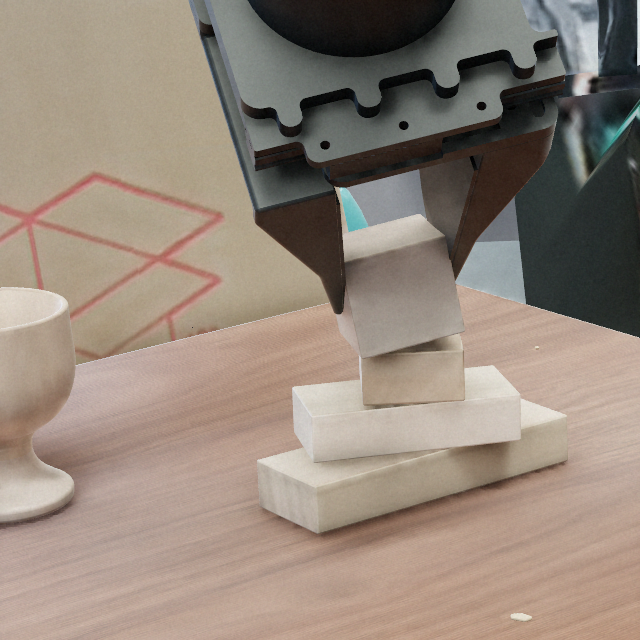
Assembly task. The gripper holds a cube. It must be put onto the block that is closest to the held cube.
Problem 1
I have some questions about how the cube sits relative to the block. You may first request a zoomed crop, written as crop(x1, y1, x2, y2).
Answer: crop(280, 210, 500, 430)
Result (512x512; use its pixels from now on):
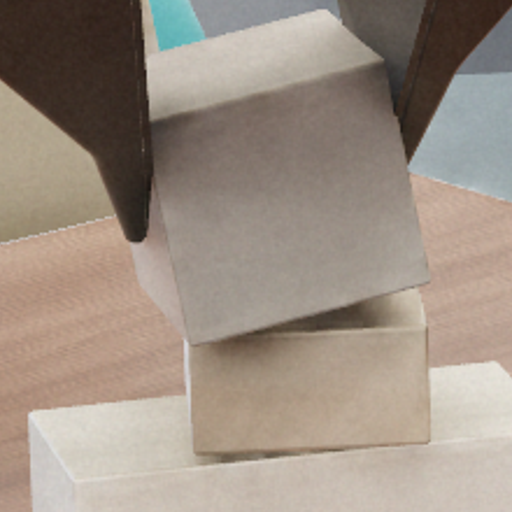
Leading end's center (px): [283, 285]
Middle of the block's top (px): [301, 296]
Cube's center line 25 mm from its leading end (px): [242, 89]
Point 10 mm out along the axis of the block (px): [299, 216]
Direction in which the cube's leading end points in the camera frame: [0.20, 0.93, 0.30]
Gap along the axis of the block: 0.27 cm
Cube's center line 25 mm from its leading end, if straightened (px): [276, 84]
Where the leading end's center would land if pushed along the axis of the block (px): [284, 307]

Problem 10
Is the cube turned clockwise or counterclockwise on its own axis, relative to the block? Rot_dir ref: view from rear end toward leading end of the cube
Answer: Counterclockwise

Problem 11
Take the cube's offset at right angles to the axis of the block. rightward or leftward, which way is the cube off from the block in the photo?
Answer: leftward

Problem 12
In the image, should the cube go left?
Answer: No

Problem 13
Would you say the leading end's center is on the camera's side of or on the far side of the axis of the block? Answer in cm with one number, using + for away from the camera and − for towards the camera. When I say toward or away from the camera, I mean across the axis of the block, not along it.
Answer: -0.44

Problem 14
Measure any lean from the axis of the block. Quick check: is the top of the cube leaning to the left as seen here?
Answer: Yes.

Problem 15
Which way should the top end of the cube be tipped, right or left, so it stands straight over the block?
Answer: It should be tipped right.

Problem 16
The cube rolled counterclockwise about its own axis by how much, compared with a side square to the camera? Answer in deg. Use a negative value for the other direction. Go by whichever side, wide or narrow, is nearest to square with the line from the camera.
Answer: +11
